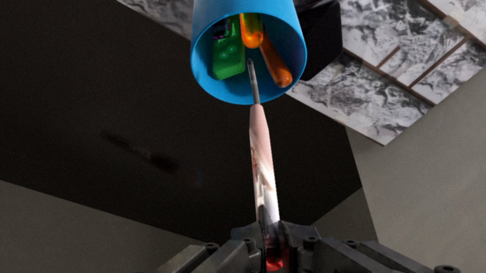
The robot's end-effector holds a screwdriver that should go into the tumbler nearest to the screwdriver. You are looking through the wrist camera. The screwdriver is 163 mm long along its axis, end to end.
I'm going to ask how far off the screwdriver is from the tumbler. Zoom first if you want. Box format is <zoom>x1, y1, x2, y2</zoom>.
<zoom>160, 0, 360, 200</zoom>
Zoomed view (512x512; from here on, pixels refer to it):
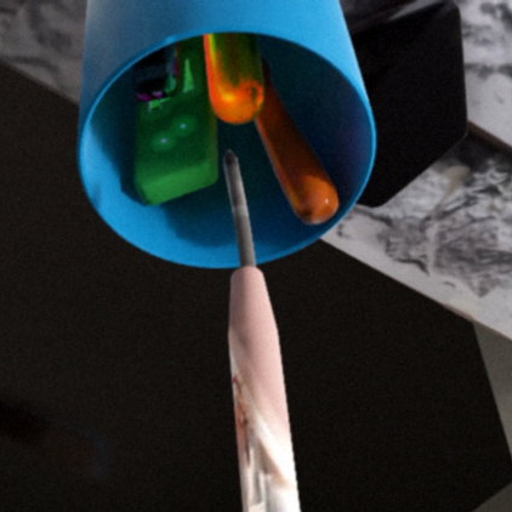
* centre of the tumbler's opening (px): [226, 158]
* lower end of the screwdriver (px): [228, 151]
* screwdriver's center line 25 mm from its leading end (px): [234, 207]
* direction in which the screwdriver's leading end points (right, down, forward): [-0.05, -0.71, 0.71]
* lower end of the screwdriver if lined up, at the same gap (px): [227, 163]
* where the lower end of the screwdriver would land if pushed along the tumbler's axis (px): [228, 147]

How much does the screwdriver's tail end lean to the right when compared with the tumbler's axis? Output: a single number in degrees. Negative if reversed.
0

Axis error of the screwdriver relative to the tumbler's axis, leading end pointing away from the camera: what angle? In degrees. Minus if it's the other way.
1

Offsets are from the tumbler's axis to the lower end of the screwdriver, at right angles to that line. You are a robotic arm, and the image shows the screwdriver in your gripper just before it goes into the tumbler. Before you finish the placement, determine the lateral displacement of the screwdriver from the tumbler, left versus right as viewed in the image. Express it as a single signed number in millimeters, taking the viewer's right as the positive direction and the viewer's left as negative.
+1 mm

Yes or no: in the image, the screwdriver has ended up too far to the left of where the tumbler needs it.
No

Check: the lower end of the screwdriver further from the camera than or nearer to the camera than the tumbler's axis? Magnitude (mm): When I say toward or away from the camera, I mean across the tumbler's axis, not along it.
4 mm nearer

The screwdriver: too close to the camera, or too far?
Too close
